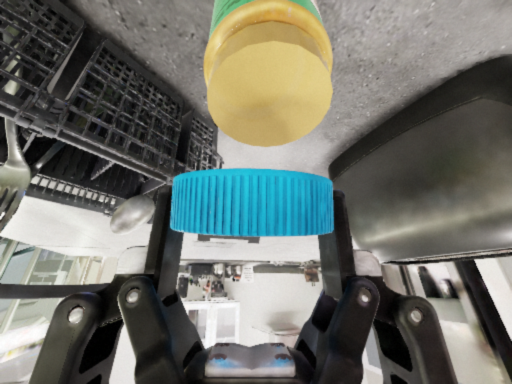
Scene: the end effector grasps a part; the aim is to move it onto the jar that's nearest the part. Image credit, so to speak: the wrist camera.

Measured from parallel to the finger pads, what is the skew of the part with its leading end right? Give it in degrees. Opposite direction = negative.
0
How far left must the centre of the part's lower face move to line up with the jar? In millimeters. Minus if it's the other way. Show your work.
Leading end at [253, 184], jar at [268, 108]
Gap along the axis ≈ 43.6 mm
Pushed straight on, it lands at [252, 117]
Its miss has a component of 16.3 px left
Scale that way ≈ 1.78 px/mm
Offset = 16.3 / 1.78 = 9.2 mm
Answer: -9.2
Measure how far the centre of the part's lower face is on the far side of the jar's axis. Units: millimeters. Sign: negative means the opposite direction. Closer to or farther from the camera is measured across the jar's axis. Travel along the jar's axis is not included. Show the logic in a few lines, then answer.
Leading end at [253, 184], jar at [268, 108]
Gap along the axis ≈ 43.6 mm
Pushed straight on, it lands at [252, 117]
Its miss has a component of 8.6 px to the far side
Scale that way ≈ 1.4 px/mm
Offset = 8.6 / 1.4 = 6.1 mm
Answer: 6.1
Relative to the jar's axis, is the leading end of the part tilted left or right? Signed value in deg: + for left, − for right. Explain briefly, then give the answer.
Leading end at [253, 184]
20 mm back along its center line: [252, 226]
If it were straight, that would be at [253, 225]
The difference has a component of 2.1 px left
At about 2.19 px/mm, that's 2.1 / 2.19 = 1.0 mm
Its back end leans asin(1.0 / 20) = 3° that way, so its leading end points right
Answer: -3
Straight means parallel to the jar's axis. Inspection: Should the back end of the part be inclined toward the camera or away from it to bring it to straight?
The back end should be inclined 19° toward the camera.
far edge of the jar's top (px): [268, 147]
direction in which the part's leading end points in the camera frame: [0.02, -0.99, 0.11]
